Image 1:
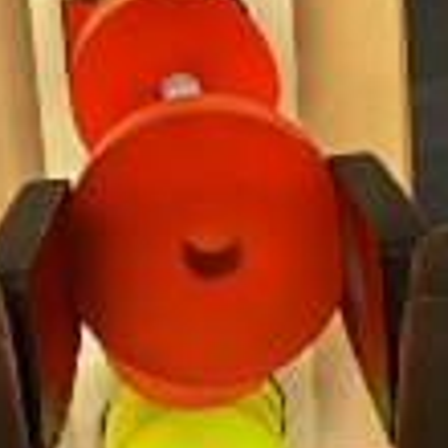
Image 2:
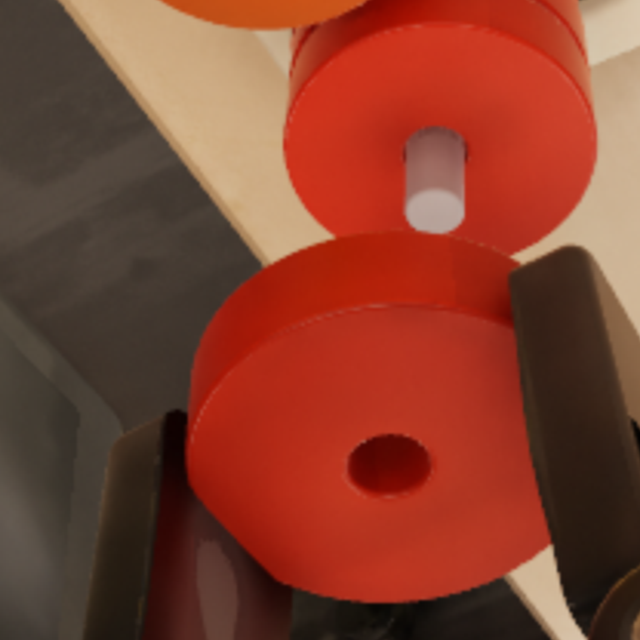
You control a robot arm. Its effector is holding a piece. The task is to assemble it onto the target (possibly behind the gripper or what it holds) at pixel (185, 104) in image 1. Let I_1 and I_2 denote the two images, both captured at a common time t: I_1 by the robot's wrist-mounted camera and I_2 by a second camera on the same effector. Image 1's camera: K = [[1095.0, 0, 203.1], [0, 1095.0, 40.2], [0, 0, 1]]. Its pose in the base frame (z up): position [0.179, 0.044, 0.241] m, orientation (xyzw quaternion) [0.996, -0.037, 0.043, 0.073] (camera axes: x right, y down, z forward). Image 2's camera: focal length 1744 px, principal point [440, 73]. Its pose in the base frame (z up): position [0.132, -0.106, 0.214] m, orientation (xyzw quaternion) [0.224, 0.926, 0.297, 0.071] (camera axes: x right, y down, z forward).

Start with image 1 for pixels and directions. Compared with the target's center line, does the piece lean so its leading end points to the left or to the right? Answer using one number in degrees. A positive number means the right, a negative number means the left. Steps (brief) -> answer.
Leading end at [205, 225]
10 mm back along its center line: [207, 251]
If it were straight, that would be at [213, 250]
The difference has a component of 6.0 px to the left
At about 7.88 px/mm, that's 6.0 / 7.88 = 0.8 mm
Its tail end leans asin(0.8 / 10) = 5° that way, so its leading end points to the right
Answer: 5
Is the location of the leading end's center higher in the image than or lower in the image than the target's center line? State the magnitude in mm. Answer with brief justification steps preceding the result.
Leading end at [205, 225], target at [185, 104]
Gap along the axis ≈ 35.0 mm
Pushed straight on, it lands at [186, 161]
Its miss has a component of 56.4 px toward the bottom of the picture
Scale that way ≈ 5.88 px/mm
Offset = 56.4 / 5.88 = 9.6 mm
Answer: Lower, 9.6 mm
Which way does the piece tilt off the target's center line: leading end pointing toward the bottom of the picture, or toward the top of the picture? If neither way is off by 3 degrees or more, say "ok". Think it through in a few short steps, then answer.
Leading end at [205, 225]
10 mm back along its center line: [207, 251]
If it were straight, that would be at [213, 250]
The difference has a component of 1.3 px toward the bottom of the picture
At about 7.61 px/mm, that's 1.3 / 7.61 = 0.2 mm
Its tail end leans asin(0.2 / 10) = 1° that way, so its leading end points toward the top of the picture
Answer: ok
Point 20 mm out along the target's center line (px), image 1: [195, 131]
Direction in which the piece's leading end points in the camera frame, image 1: [-0.01, -0.16, 0.99]
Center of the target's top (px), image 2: [434, 213]
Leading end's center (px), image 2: [391, 384]
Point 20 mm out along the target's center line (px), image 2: [434, 338]
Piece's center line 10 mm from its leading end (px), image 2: [395, 462]
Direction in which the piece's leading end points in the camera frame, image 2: [-0.06, -0.54, 0.84]
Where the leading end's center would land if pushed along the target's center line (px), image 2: [397, 152]
